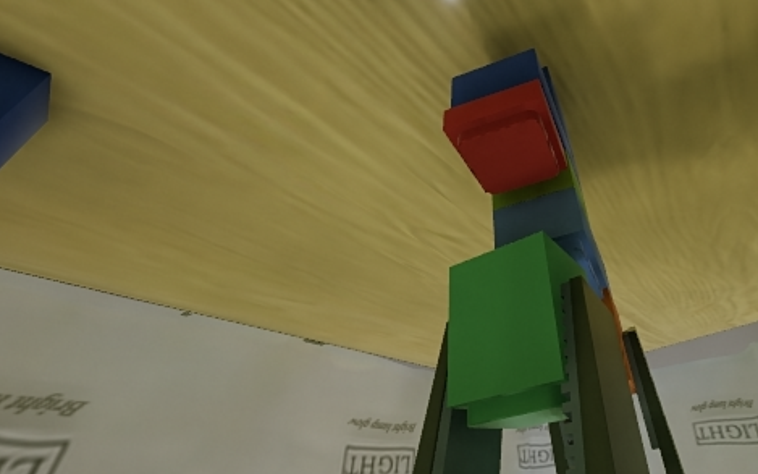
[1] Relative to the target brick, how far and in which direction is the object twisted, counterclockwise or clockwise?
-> It's twisted 11° counterclockwise.
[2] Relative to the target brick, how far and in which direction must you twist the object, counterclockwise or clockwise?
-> Twist it 11° clockwise.
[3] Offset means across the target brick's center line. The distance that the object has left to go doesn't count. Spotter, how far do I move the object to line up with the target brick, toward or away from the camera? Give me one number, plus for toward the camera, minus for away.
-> +18.6 mm
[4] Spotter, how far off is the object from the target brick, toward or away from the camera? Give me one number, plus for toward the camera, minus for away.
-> -18.6 mm
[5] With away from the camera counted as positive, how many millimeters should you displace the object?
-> -18.6 mm
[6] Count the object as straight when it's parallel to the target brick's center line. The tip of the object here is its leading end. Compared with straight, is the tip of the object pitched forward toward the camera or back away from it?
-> The tip is pitched forward toward the camera.
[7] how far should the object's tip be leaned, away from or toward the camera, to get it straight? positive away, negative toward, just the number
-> +2°
